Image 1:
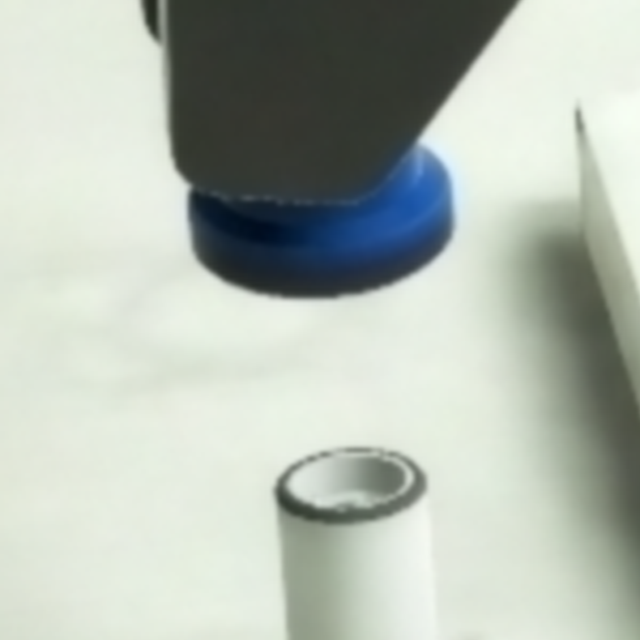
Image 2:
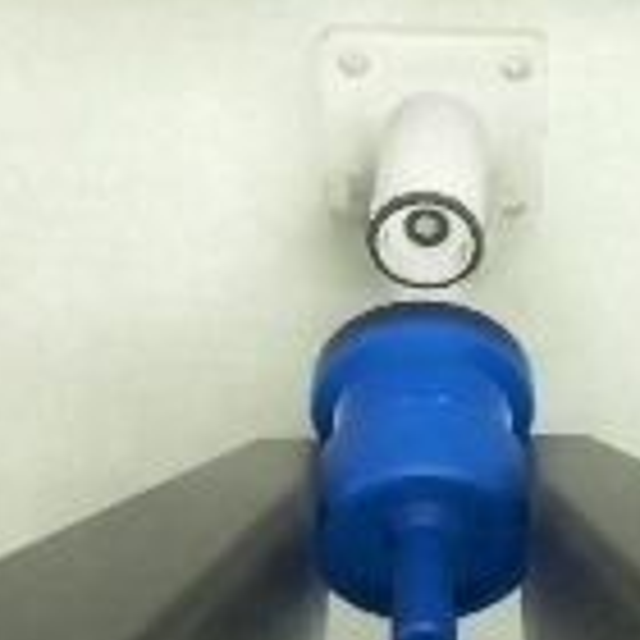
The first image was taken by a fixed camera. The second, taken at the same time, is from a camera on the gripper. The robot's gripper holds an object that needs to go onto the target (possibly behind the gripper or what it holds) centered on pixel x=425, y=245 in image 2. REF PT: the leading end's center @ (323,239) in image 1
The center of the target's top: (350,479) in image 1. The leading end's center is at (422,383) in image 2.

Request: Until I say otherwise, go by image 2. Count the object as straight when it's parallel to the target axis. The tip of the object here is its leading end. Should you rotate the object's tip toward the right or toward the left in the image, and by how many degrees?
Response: Toward the right, 3°
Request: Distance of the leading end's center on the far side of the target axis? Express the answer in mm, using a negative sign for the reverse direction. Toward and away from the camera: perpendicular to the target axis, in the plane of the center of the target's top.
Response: 0
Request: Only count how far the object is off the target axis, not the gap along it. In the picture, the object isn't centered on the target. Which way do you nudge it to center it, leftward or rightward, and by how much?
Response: Leftward, 1 mm
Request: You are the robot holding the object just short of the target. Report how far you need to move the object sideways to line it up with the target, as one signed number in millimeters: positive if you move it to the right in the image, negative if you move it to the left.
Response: -1 mm
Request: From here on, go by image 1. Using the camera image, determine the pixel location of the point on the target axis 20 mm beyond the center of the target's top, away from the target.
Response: (324,149)
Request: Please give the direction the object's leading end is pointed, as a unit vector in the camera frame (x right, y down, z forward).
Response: [0.03, 0.86, 0.51]
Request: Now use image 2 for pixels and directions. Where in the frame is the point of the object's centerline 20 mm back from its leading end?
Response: (423,618)
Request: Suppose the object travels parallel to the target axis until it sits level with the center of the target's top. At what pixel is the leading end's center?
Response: (433,250)
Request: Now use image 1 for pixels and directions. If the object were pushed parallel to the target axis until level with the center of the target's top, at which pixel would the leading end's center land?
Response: (342,485)
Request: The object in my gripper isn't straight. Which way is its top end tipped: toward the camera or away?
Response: Toward the camera.
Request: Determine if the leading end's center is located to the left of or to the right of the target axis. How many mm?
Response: 0 mm
